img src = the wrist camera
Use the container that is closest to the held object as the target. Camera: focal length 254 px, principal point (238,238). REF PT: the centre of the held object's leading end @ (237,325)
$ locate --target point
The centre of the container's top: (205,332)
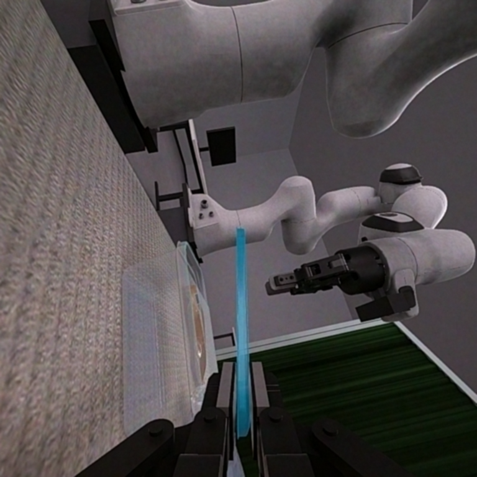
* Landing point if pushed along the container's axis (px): (203,332)
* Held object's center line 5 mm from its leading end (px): (243,325)
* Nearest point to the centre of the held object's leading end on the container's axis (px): (237,325)
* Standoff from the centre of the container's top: 2.79 cm
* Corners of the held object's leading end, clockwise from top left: (236,214), (237,284), (237,440), (236,430)
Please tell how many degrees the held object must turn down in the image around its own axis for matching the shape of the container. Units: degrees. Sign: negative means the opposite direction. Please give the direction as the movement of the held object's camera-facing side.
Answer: 17
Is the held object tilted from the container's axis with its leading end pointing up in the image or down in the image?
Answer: Up
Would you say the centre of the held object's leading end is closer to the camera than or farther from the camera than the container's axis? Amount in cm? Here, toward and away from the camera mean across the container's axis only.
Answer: Unclear from this view: somewhere between 2.60 cm closer and 0.40 cm farther. I'd look again from closer, or from another side.
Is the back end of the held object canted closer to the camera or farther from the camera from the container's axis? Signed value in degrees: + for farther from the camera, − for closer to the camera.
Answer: 0
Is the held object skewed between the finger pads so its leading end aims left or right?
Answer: Left
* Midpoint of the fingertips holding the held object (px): (242,387)
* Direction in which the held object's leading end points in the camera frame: [-1.00, 0.01, 0.00]
